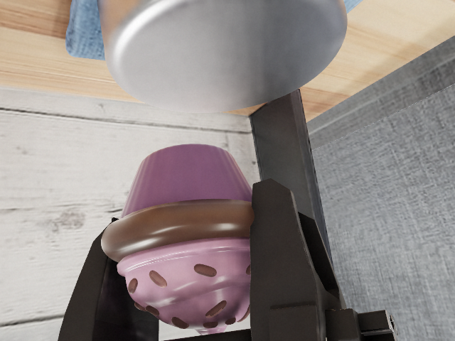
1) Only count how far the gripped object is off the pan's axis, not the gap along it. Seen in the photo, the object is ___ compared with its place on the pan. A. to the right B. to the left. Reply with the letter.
B
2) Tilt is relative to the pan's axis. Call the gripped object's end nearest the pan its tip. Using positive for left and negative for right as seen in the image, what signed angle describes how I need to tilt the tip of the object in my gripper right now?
2°
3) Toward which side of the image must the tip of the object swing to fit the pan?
Left
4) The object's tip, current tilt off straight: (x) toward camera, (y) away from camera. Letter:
y
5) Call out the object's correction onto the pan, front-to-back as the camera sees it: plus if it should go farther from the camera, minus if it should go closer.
+11 mm
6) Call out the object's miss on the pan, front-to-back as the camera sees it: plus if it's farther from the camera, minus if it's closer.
-11 mm
